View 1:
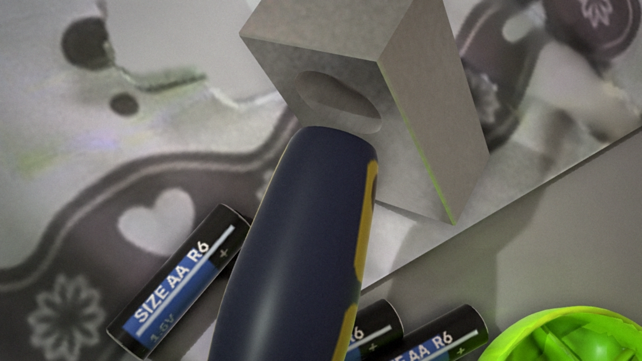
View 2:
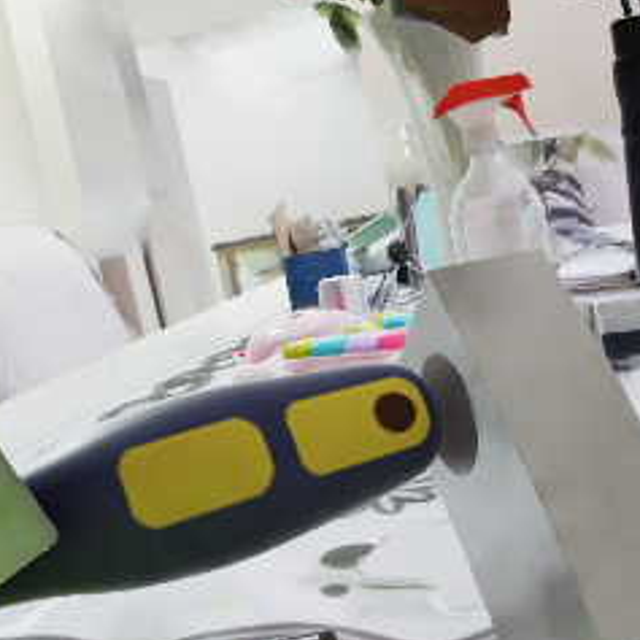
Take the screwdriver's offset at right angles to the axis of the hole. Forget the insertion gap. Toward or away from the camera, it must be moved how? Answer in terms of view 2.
Away from the camera
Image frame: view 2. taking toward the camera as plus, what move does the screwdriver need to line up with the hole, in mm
-5.0 mm
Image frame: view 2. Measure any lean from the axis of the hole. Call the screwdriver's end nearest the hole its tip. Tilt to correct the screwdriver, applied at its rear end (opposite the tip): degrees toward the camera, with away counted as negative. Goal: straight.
-13°
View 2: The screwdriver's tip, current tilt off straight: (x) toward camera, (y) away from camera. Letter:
y
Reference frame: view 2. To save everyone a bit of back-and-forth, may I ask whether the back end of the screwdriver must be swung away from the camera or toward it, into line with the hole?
Away
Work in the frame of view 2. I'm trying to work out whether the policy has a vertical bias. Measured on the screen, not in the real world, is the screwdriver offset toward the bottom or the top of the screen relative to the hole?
Top
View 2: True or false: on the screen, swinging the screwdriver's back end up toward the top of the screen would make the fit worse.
False
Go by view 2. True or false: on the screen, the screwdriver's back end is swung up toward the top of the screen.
False
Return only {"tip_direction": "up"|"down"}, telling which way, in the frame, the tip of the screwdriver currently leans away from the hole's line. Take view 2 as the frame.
{"tip_direction": "up"}
